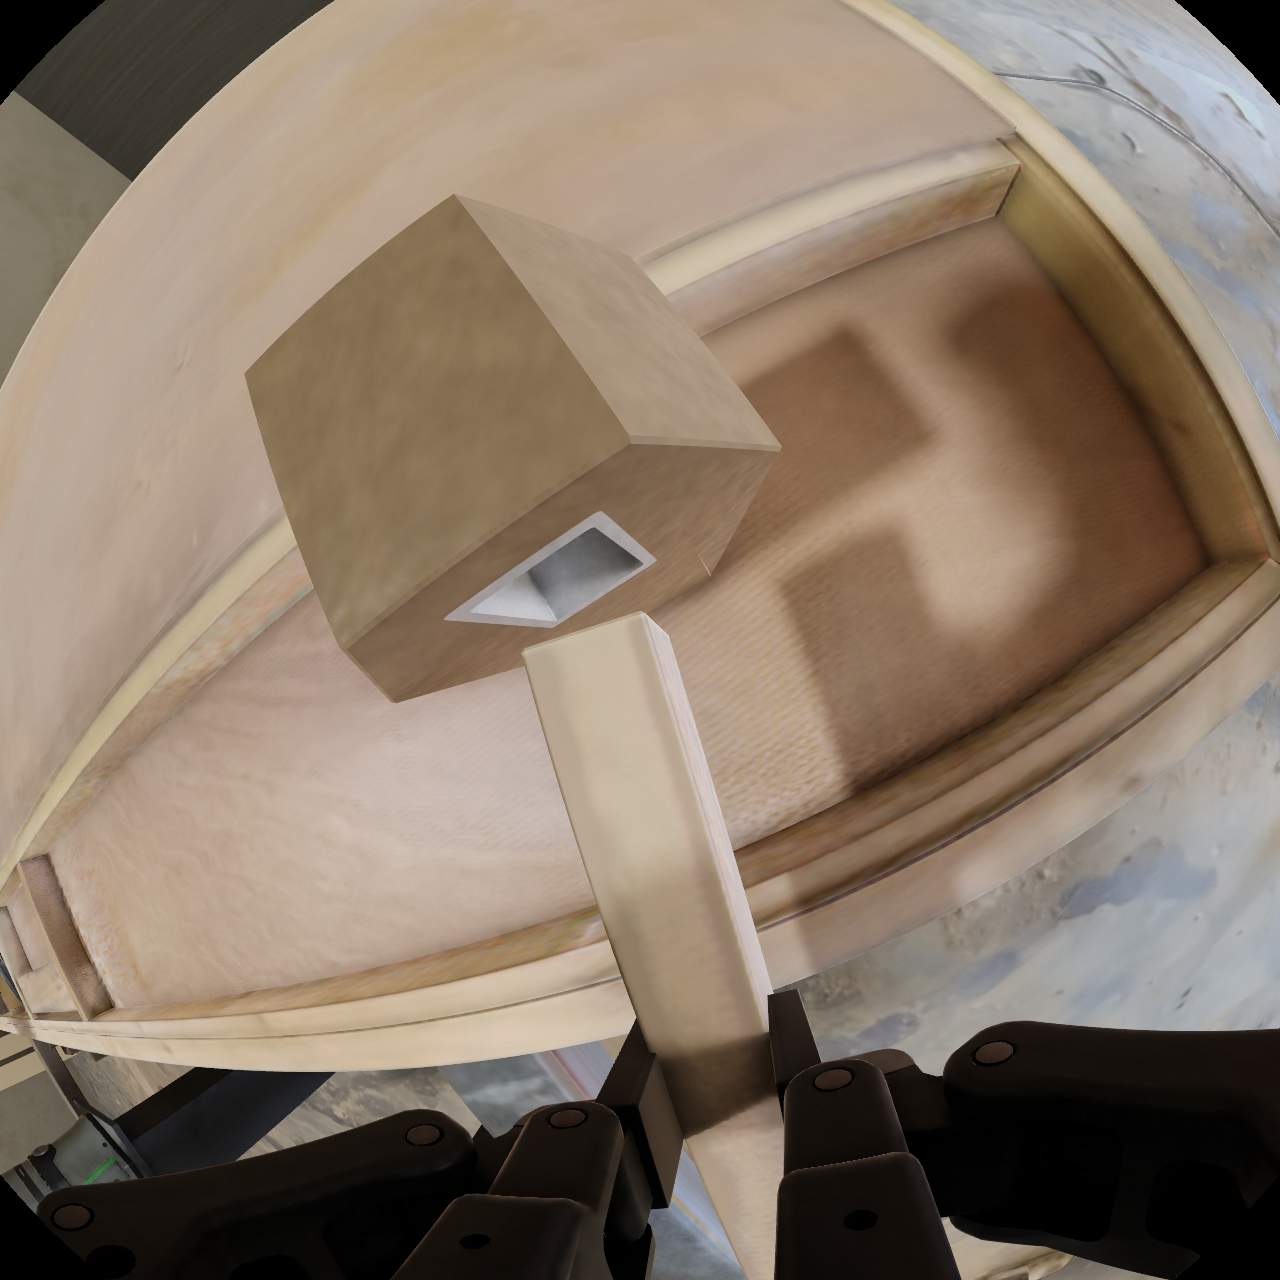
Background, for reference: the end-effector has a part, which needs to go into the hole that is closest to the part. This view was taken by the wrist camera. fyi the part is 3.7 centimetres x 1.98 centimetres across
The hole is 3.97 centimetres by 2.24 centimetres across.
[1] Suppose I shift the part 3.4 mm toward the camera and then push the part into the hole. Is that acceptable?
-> Not yet. Tilt the part's back end 14° right, pivoting on its leading end. Twist it 4° counterclockwise, as seen from its back end. Then make that move, and guide it straight in.
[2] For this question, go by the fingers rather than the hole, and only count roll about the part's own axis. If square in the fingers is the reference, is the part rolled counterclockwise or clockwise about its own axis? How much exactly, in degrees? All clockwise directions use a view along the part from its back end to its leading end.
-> counterclockwise, 1°
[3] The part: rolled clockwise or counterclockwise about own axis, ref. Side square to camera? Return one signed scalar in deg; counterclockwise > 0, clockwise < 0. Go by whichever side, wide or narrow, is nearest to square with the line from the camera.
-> 10
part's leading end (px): [605, 640]
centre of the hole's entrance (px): [570, 583]
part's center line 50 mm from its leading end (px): [684, 904]
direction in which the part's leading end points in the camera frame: [-0.28, -0.95, 0.12]
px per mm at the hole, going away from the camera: 1.4
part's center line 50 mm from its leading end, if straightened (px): [746, 875]
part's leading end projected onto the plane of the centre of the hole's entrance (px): [573, 586]
